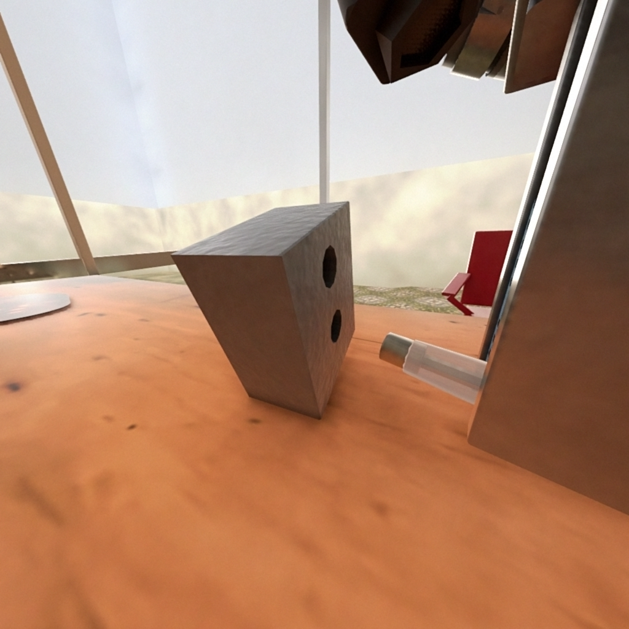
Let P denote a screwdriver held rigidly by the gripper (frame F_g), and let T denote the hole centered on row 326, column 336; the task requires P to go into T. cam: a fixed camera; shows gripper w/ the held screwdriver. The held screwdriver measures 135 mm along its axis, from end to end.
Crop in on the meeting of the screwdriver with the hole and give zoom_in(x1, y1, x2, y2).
zoom_in(270, 230, 500, 460)
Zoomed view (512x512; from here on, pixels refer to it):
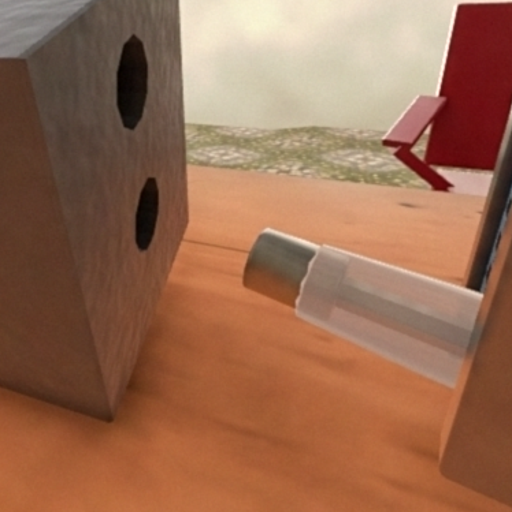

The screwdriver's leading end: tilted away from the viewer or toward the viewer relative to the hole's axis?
Away

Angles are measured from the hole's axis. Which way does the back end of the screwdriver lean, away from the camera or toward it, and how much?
Toward the camera, 9 degrees.

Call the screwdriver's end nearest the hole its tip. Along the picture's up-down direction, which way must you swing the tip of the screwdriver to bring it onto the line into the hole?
Downward

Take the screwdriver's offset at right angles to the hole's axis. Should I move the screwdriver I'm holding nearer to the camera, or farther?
I should move it farther.

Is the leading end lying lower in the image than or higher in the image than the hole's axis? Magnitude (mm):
4 mm lower

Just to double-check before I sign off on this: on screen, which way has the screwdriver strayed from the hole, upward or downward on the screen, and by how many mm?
Downward, 4 mm

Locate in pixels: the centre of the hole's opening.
(147, 214)

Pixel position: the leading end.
(254, 257)

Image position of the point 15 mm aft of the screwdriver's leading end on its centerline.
(375, 304)

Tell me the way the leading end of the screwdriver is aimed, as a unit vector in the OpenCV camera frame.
[-0.80, -0.30, 0.52]

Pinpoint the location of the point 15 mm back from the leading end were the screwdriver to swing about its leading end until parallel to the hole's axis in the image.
(379, 278)

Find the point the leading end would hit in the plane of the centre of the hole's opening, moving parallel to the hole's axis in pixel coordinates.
(127, 236)

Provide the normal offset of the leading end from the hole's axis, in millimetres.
10
